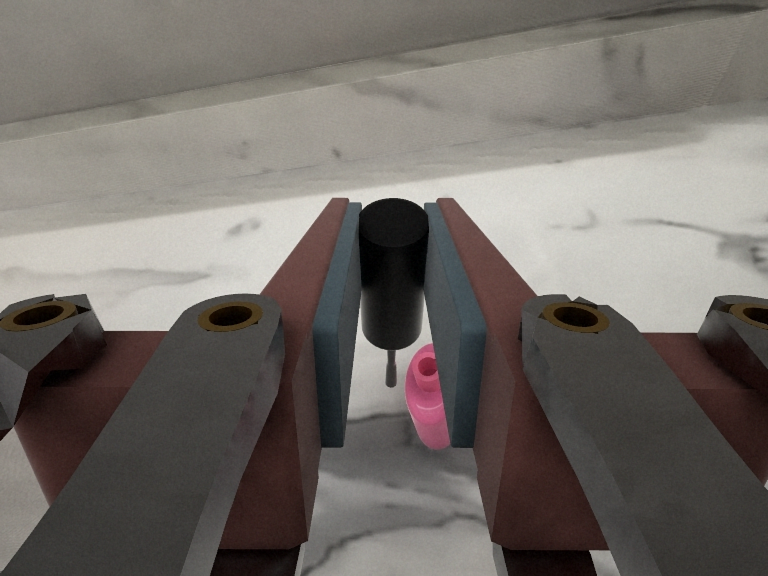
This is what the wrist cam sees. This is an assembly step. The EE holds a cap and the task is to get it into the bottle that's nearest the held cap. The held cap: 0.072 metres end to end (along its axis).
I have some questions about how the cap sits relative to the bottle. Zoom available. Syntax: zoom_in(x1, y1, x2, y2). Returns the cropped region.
zoom_in(320, 320, 460, 460)
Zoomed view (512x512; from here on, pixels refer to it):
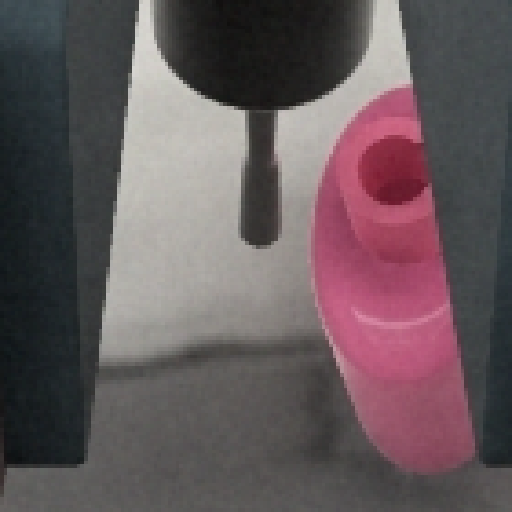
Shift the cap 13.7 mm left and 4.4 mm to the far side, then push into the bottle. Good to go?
No. That move goes the wrong way. Tilt the cap's rear end 12° left and 3° to the near side, pivoting on its lower end. Move the cap 13.7 mm right and 4.4 mm to the far side. Then push it straight in.
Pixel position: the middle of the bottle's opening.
(394, 170)
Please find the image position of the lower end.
(260, 228)
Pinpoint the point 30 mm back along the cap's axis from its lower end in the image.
(262, 44)
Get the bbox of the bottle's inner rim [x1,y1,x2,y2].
[357, 135, 431, 205]
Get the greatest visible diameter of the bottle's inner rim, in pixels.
74 px
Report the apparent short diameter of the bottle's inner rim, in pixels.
69 px
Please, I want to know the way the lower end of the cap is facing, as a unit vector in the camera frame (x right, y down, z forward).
[0.01, 0.63, 0.77]
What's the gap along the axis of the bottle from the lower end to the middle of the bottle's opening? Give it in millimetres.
8.0 mm
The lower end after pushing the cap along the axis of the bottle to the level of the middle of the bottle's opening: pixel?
(274, 258)
